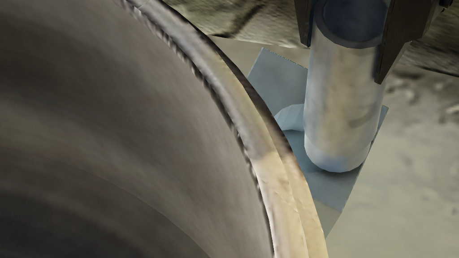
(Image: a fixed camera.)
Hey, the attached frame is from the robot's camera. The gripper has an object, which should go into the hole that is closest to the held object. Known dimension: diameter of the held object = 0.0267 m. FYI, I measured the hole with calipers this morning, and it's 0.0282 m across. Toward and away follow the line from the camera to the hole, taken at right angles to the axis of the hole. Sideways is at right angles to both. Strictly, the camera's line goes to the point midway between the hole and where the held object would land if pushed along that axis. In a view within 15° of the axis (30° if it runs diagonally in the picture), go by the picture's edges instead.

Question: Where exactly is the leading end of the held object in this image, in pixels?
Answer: (336, 144)
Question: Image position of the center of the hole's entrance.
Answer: (305, 137)
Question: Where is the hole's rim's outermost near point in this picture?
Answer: (290, 167)
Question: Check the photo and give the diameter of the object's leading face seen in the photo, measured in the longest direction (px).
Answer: 65
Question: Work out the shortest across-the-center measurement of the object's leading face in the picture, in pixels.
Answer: 54
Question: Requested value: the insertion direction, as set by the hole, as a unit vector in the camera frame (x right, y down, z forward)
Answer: [-0.16, 0.44, 0.88]
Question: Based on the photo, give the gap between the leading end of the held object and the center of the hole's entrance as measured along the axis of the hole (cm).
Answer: 0.37
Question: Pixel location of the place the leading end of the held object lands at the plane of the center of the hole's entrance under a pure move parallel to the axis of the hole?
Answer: (334, 148)
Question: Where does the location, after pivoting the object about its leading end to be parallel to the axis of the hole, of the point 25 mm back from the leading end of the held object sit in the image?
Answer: (353, 113)
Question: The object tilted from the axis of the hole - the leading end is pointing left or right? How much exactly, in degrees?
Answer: 10° right
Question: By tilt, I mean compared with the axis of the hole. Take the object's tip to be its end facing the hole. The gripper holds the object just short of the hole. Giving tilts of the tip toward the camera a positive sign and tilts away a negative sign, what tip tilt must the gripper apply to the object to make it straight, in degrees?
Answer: -2°
